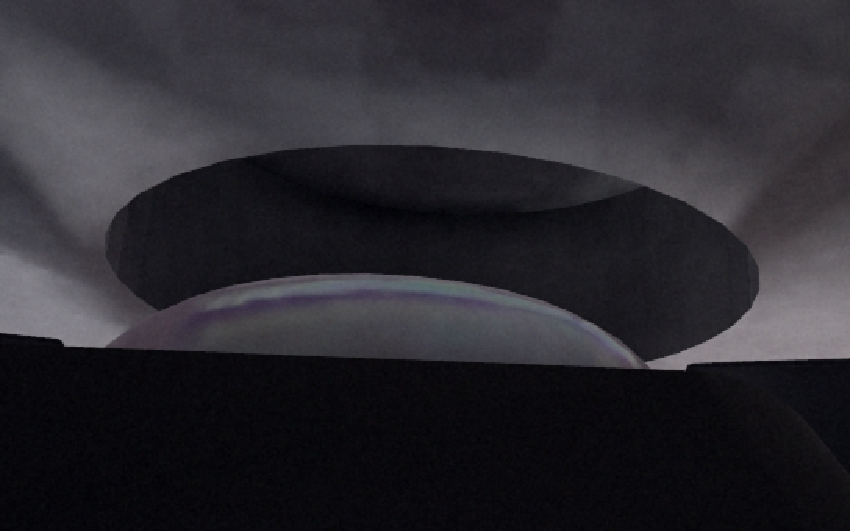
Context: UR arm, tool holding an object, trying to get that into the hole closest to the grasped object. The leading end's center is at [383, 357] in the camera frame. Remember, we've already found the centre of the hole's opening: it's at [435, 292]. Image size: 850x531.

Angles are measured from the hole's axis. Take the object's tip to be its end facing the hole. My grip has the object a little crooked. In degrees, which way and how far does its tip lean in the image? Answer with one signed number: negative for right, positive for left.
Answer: 2°

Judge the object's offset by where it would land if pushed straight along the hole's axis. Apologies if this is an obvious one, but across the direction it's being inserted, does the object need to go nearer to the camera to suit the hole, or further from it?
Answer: nearer

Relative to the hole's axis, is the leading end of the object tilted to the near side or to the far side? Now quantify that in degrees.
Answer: far side, 2°

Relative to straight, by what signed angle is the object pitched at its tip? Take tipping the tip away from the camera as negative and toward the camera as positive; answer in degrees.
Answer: -2°
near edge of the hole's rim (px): [454, 147]
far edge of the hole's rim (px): [424, 378]
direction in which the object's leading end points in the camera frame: [0.00, -0.92, 0.38]
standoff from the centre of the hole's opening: 6.4 mm
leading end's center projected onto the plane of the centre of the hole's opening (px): [387, 304]
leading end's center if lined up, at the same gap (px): [432, 348]
